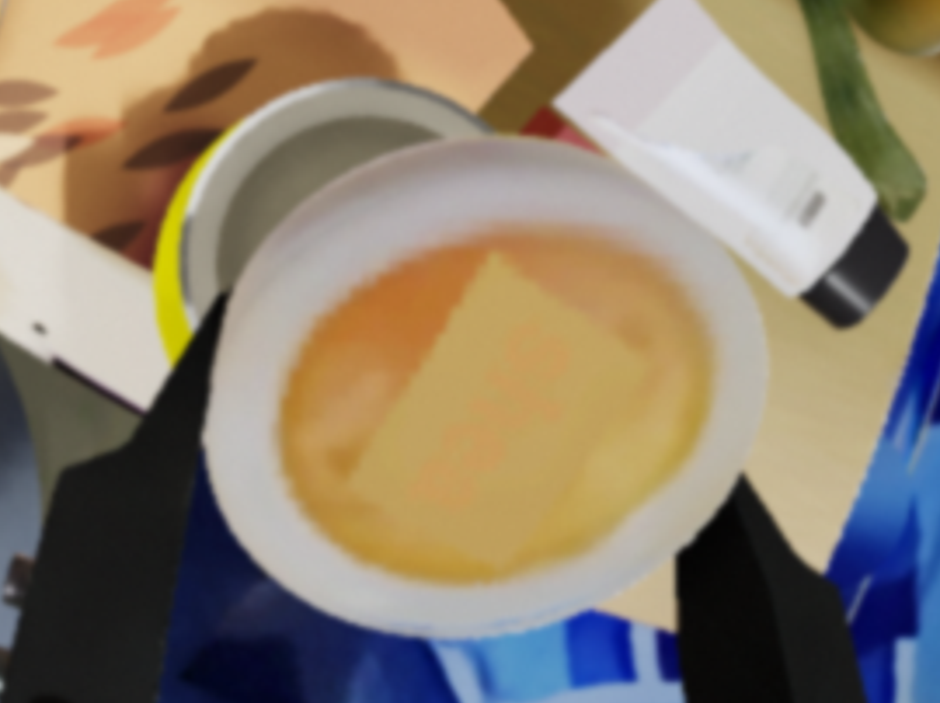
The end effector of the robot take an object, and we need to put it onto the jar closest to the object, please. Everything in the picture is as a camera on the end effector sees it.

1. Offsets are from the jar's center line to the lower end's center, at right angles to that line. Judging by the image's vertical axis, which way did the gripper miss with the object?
Down
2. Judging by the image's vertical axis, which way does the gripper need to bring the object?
Up
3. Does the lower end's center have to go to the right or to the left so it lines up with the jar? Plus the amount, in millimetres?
Left, 15.9 mm
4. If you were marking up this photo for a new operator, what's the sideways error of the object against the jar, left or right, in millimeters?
Right, 15.9 mm
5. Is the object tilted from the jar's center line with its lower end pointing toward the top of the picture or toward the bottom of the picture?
Up
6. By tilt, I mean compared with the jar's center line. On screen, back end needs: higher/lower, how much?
Higher, 26°
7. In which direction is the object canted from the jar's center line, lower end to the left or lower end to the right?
Left
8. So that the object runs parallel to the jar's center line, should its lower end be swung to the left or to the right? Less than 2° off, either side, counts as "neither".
Right
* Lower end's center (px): (479, 383)
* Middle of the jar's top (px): (364, 262)
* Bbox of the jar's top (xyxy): [180, 79, 550, 447]
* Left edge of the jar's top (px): (176, 254)
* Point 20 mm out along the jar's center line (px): (360, 257)
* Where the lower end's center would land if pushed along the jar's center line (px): (462, 366)
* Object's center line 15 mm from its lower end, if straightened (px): (494, 398)
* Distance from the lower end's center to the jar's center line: 23.3 mm
